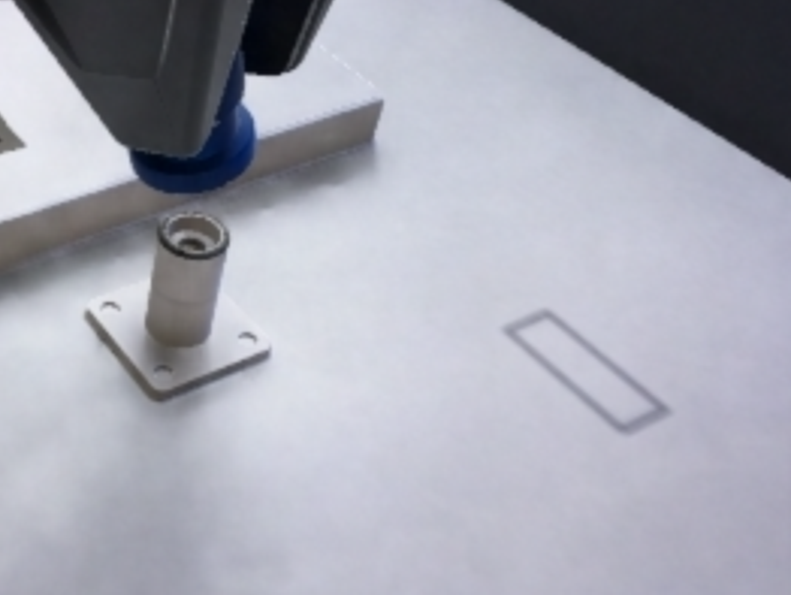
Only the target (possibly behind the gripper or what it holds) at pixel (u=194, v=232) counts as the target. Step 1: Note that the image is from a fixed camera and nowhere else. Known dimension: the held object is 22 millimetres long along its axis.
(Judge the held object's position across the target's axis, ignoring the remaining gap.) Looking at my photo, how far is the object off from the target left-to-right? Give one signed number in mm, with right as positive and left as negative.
-1.6 mm
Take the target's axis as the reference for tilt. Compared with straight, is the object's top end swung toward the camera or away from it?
The top end is swung toward the camera.
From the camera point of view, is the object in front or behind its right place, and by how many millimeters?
Behind, 1.5 mm
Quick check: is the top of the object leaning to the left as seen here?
Yes.
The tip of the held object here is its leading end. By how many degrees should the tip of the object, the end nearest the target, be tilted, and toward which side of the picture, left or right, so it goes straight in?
13.0° to the left
